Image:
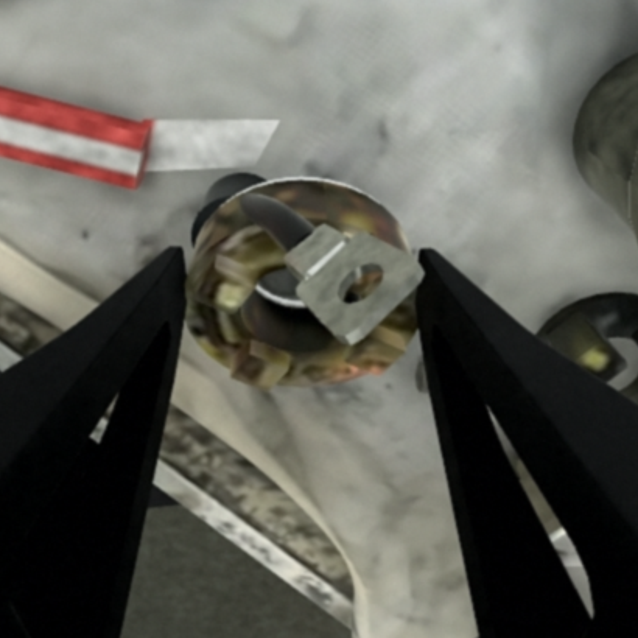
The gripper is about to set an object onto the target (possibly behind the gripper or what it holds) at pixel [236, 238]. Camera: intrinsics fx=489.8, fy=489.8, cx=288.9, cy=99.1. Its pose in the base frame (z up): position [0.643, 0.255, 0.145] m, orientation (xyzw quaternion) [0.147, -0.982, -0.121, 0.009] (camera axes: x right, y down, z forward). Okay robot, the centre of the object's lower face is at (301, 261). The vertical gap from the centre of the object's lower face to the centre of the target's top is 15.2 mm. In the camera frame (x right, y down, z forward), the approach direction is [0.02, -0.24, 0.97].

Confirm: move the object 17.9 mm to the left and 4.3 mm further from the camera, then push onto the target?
No. Swing the object's tail end 13° nearer to the camera, pivoting on its leading end. Then make that move, and slide it straight on.
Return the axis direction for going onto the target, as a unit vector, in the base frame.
[0.00, 0.00, -1.00]
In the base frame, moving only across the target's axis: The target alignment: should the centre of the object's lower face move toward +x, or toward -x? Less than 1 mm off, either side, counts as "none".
+x
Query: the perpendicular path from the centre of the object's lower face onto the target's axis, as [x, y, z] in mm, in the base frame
[16.8, 7.5, 0.0]
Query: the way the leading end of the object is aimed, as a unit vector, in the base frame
[0.07, -0.21, -0.97]
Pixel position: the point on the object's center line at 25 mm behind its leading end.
(302, 352)
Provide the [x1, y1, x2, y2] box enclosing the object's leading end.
[198, 177, 405, 331]
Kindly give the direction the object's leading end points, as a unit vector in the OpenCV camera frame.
[0.01, -0.45, 0.89]
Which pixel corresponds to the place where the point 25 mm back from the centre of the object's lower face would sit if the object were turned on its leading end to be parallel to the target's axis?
(302, 331)
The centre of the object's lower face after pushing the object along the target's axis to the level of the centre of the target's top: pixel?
(301, 231)
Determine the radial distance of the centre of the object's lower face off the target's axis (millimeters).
18.4
